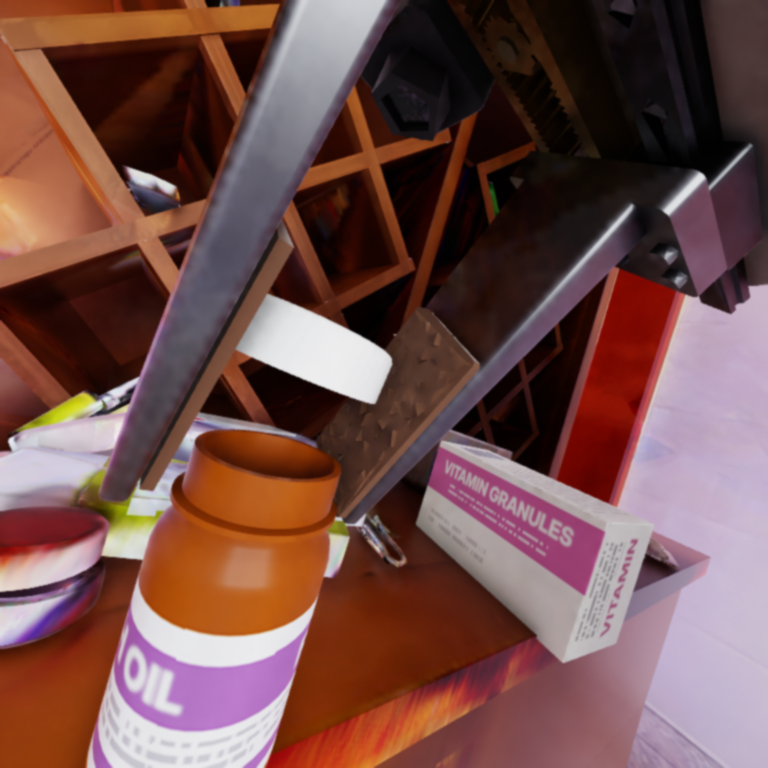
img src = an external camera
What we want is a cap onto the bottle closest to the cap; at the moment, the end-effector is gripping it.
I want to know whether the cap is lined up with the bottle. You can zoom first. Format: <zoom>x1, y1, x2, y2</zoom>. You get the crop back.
<zoom>130, 210, 490, 570</zoom>
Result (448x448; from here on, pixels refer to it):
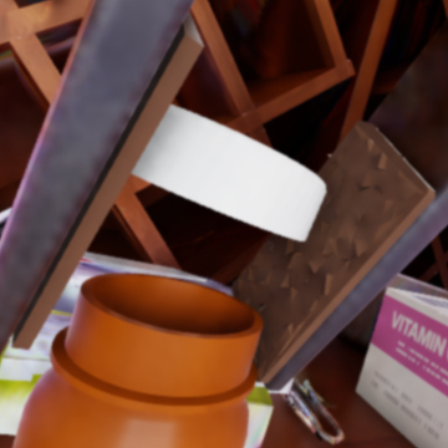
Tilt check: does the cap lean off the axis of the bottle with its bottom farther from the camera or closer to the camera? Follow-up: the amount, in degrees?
closer, 0.2°
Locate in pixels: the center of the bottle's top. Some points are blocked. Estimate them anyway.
[178, 301]
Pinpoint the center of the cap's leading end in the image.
[209, 199]
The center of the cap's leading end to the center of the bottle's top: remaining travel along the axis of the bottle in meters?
0.019 m
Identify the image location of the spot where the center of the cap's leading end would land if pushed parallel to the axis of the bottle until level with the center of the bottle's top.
[179, 301]
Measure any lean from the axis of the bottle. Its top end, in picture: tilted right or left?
right
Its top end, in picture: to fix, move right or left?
left
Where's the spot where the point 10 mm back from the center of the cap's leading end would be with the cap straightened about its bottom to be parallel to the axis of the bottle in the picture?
[225, 145]
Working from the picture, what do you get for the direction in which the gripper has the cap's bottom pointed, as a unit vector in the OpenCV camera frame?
[-0.40, 0.92, -0.01]
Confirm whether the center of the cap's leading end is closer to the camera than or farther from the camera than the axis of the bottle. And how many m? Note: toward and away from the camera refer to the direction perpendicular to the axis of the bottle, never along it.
0.000 m
